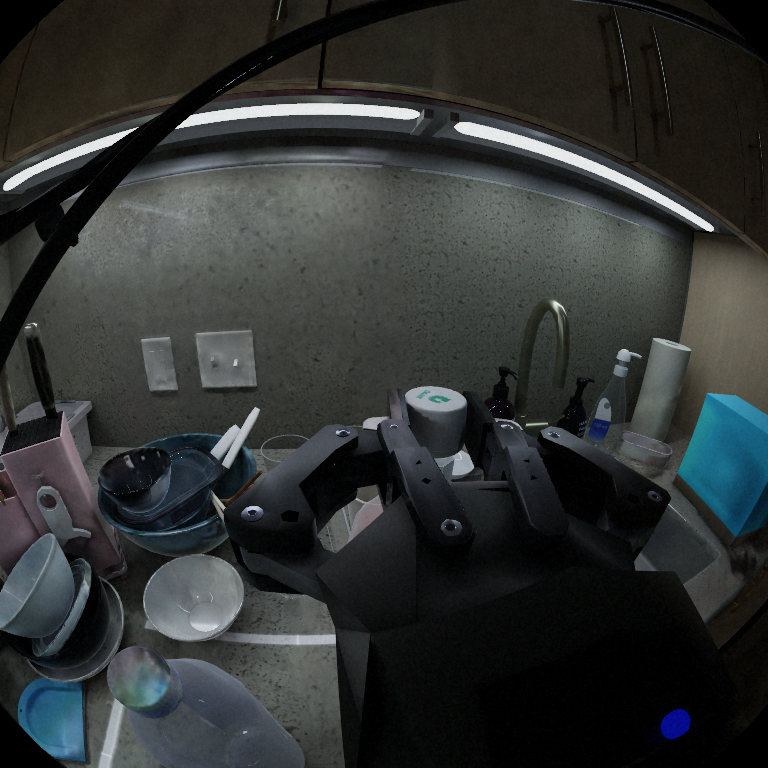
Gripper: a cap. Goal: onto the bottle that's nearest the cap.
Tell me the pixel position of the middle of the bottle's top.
(430, 454)

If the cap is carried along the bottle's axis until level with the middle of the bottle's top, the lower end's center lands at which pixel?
(427, 466)

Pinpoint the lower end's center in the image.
(431, 440)

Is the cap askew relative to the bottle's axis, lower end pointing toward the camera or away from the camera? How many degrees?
Away, 1.1°

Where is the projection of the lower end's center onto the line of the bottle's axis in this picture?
(433, 429)

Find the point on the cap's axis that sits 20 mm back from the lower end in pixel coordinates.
(435, 403)

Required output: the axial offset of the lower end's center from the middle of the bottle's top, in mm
15.6 mm

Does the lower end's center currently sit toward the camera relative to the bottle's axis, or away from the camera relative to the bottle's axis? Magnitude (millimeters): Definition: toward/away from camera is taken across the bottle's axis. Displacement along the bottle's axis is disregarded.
Toward, 12.1 mm

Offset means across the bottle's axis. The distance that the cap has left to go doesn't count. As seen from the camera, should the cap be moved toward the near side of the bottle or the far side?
far

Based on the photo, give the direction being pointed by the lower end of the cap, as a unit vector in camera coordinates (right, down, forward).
[-0.04, 0.92, 0.38]
